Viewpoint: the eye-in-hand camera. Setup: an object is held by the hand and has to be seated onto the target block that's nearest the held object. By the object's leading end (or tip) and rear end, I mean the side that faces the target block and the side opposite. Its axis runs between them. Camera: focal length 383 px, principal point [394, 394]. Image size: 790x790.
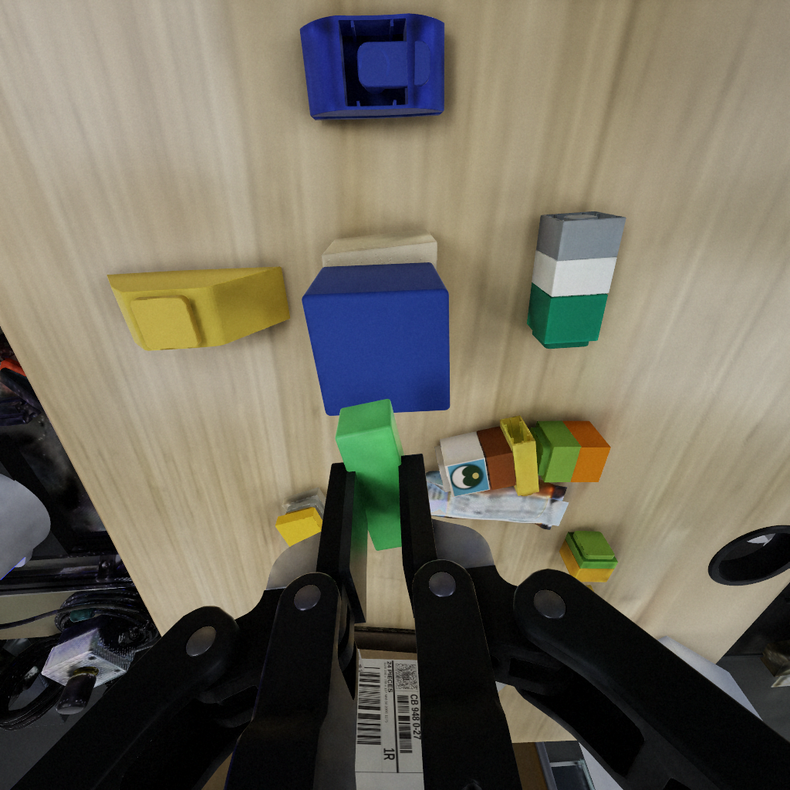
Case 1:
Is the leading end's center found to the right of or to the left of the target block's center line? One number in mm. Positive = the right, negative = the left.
-0.7
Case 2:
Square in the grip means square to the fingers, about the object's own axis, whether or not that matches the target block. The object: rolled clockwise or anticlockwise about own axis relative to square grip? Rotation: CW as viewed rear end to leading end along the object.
anticlockwise
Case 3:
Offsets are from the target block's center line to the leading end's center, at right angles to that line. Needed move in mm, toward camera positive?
21.6 mm
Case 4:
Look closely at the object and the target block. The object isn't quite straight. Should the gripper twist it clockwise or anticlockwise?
clockwise
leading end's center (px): [382, 463]
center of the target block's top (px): [382, 359]
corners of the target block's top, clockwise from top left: [300, 298], [449, 283], [450, 411], [326, 422]
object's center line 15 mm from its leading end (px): [382, 496]
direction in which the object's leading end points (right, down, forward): [-0.04, -0.51, 0.86]
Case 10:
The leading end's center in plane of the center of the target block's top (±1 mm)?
no
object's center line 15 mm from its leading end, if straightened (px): [383, 496]
